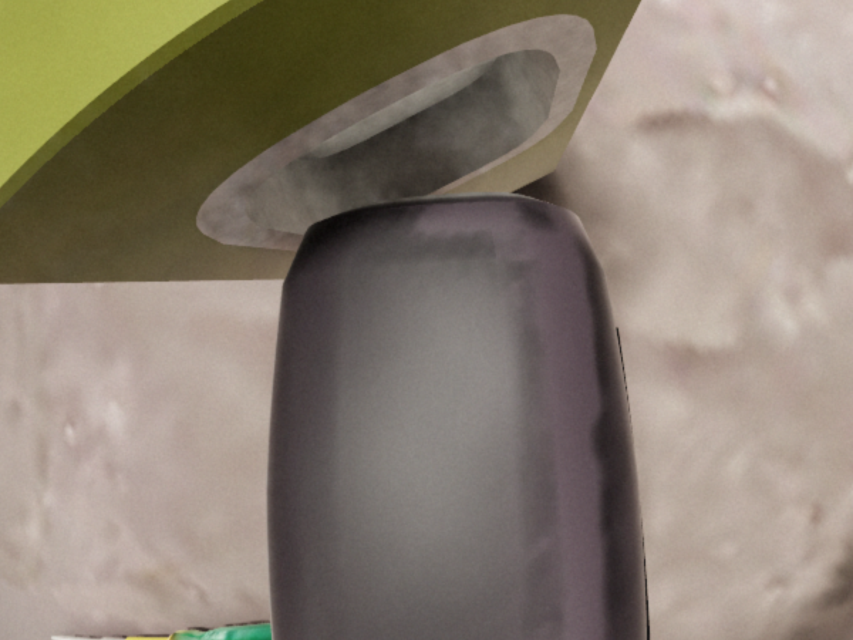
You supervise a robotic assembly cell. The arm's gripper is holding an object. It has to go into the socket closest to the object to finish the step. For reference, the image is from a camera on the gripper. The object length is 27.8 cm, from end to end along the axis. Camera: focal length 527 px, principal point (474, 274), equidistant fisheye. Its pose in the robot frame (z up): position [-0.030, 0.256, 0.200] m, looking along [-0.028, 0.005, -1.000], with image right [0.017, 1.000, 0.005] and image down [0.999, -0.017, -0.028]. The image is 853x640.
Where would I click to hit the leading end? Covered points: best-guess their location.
(453, 235)
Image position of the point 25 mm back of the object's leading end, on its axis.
(459, 407)
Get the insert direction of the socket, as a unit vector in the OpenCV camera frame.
[-0.45, -0.89, 0.02]
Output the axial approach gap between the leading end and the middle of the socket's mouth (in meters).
0.013
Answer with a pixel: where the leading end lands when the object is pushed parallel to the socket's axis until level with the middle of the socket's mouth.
(417, 162)
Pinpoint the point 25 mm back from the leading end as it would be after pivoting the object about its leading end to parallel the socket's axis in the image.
(528, 385)
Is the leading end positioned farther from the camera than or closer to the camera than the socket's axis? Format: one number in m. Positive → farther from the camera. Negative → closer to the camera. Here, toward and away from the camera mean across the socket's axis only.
0.000
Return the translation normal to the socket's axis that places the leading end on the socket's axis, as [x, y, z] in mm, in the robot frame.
[0.0, 0.1, 0.0]
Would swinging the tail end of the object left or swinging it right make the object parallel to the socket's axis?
Right
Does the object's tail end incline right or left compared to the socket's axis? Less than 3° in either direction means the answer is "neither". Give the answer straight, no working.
Left
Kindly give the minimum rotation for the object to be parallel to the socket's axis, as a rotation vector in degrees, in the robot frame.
[-5, 10, 24]
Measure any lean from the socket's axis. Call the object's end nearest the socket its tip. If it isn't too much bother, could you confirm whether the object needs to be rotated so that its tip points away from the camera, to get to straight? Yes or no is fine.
No
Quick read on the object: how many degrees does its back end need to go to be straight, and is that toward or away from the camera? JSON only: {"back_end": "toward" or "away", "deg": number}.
{"back_end": "away", "deg": 12}
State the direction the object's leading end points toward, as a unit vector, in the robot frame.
[-0.98, -0.02, -0.19]
